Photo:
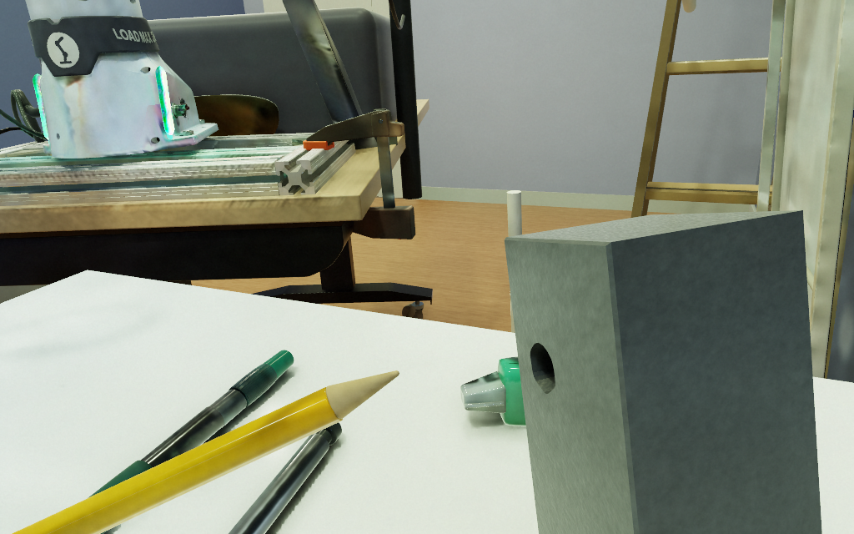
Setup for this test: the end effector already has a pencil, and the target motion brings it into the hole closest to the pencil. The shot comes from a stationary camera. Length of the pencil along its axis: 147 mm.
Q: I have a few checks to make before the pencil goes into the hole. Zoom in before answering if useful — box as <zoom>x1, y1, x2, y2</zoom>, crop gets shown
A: <zoom>210, 34, 710, 534</zoom>
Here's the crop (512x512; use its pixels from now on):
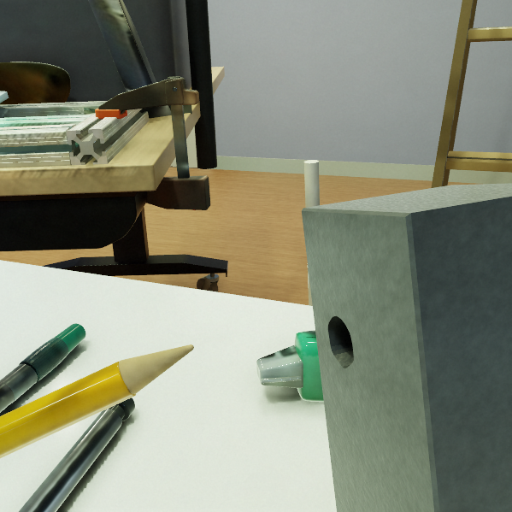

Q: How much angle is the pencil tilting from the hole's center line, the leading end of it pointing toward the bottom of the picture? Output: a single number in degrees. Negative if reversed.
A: -13

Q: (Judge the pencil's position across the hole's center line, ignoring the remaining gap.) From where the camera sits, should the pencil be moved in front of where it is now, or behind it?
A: in front

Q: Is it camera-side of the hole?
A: No.

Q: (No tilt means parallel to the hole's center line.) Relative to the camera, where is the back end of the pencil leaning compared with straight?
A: Away from the camera

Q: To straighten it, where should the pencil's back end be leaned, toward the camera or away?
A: It should be leaned toward the camera.
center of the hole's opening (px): (340, 342)
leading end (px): (193, 346)
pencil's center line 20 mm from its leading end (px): (98, 391)
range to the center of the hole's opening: 11.6 cm
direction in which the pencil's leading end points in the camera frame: [0.90, -0.43, -0.02]
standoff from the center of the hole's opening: 27.6 mm
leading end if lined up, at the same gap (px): (202, 373)
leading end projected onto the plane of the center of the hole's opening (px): (326, 318)
